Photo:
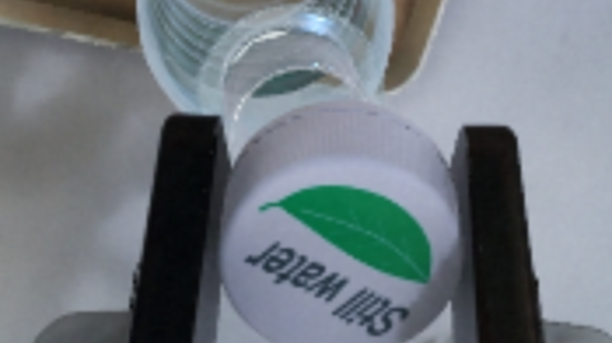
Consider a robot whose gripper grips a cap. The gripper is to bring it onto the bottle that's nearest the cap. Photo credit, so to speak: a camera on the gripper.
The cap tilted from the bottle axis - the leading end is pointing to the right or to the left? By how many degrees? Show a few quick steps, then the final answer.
Leading end at (341, 202)
10 mm back along its center line: (341, 242)
If it were straight, that would be at (353, 238)
The difference has a component of 12.4 px to the left
At about 7.53 px/mm, that's 12.4 / 7.53 = 1.6 mm
Its back end leans asin(1.6 / 10) = 9° that way, so its leading end points to the right
=> right, 9°

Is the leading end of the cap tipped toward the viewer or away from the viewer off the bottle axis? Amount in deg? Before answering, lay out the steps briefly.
Leading end at (341, 202)
10 mm back along its center line: (341, 242)
If it were straight, that would be at (353, 238)
The difference has a component of 0.0 px toward the viewer
At about 6.34 px/mm, that's 0.0 / 6.34 = 0.0 mm
Its back end leans asin(0.0 / 10) = 0° that way
=> 0°

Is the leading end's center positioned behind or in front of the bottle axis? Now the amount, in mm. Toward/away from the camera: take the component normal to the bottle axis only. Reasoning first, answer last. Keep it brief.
Leading end at (341, 202), bottle at (302, 131)
Gap along the axis ≈ 22.9 mm
Pushed straight on, it lands at (318, 135)
Its miss has a component of 9.0 px away from the viewer
Scale that way ≈ 5.34 px/mm
Offset = 9.0 / 5.34 = 1.7 mm
=> behind, 1.7 mm

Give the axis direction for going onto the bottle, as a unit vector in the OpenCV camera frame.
[-0.22, -0.36, 0.91]

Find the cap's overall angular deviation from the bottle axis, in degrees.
9°

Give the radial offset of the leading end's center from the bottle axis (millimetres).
2.9 mm
